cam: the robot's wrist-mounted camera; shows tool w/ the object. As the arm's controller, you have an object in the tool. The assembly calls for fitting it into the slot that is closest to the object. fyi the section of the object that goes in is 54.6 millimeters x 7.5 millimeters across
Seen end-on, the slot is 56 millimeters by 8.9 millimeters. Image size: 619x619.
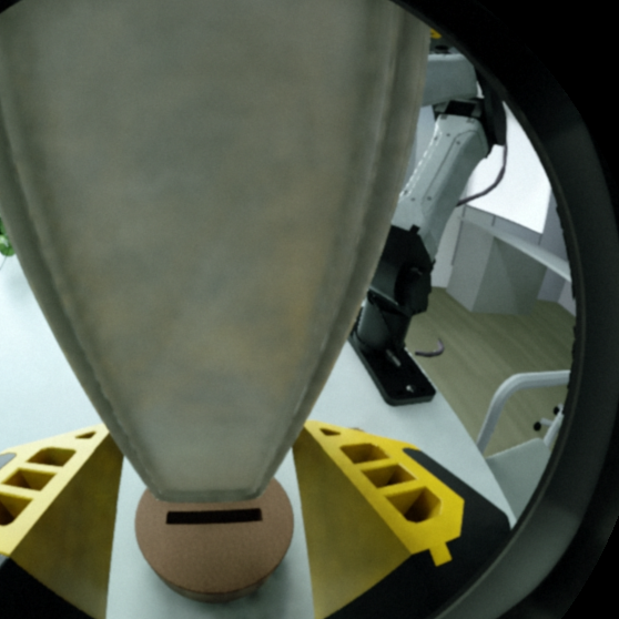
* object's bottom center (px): [208, 496]
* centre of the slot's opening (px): [214, 517]
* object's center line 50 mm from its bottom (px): [208, 467]
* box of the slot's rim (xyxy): [165, 507, 262, 524]
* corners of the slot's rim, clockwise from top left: [166, 510], [261, 507], [262, 520], [165, 524]
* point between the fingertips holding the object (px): [206, 435]
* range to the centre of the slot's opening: 18.6 cm
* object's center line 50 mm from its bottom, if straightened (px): [206, 441]
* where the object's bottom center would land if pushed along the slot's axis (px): [209, 511]

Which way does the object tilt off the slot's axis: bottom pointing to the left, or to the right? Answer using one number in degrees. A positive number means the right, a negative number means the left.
-1

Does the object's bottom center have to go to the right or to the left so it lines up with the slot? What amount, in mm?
right, 2.5 mm

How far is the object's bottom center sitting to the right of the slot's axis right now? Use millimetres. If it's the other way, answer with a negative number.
-2.5

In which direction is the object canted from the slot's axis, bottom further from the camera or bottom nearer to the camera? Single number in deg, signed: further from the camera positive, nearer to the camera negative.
14

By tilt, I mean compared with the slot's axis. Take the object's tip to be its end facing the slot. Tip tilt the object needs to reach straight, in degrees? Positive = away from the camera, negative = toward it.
-14°

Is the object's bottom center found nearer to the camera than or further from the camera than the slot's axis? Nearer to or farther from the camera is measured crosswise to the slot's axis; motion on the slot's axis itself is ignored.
further

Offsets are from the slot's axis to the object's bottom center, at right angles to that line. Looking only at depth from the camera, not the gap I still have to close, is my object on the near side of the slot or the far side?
It's on the far side.
